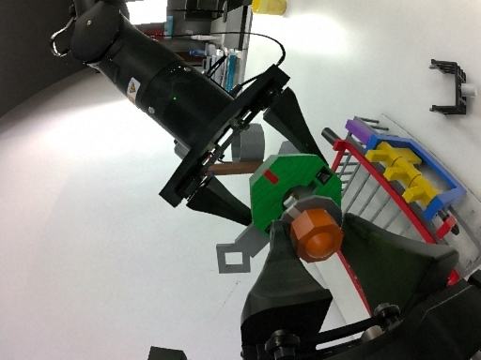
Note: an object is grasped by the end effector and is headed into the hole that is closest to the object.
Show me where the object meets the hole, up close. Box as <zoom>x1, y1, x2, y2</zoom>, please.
<zoom>240, 140, 380, 280</zoom>
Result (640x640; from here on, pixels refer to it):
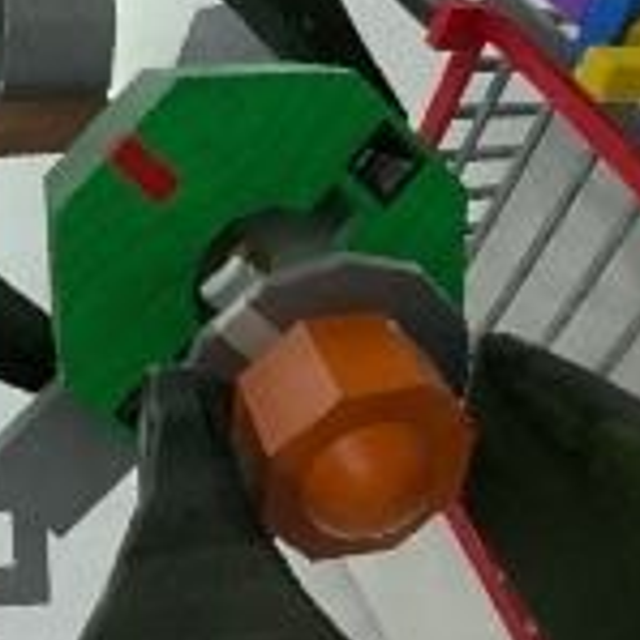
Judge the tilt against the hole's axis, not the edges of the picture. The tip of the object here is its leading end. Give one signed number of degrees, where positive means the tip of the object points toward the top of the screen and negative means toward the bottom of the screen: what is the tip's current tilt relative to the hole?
15
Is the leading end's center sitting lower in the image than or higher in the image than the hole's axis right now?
Lower
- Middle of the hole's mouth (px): (273, 288)
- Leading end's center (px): (296, 336)
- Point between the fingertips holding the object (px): (331, 410)
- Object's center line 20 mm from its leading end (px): (339, 419)
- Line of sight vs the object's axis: 37°
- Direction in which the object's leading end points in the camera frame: [-0.03, -0.40, 0.92]
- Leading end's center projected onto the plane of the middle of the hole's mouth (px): (273, 313)
